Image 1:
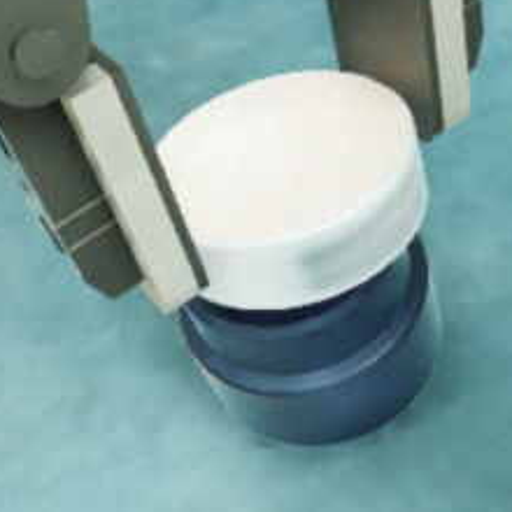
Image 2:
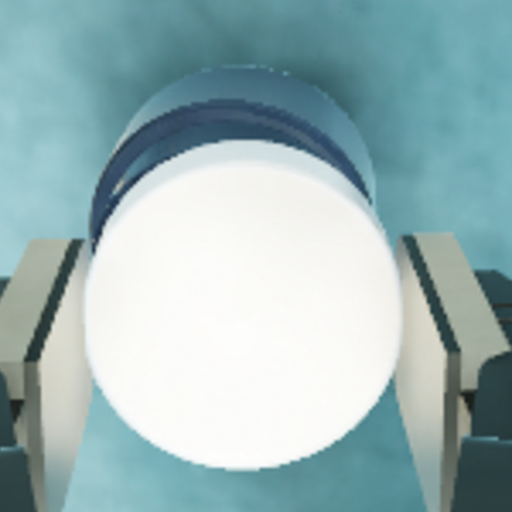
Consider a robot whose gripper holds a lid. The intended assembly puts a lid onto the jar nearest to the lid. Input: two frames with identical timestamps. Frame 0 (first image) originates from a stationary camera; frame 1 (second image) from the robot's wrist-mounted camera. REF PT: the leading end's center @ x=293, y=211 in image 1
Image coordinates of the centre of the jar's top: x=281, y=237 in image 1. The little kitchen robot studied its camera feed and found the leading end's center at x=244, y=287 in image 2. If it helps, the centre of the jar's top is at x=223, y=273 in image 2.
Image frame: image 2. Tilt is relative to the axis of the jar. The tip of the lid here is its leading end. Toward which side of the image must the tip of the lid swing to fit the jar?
Right

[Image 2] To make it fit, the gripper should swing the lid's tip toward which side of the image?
Right

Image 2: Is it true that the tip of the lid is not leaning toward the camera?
Yes

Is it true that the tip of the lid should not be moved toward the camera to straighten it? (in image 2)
No
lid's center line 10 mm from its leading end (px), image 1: x=276, y=159
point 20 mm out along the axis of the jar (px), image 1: x=245, y=148
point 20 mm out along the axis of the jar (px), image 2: x=204, y=346
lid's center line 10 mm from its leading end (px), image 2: x=244, y=313
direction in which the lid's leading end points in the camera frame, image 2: [-0.05, -0.18, 0.98]
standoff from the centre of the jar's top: 3.5 mm
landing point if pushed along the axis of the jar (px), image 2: x=246, y=276
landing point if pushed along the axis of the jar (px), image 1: x=298, y=225
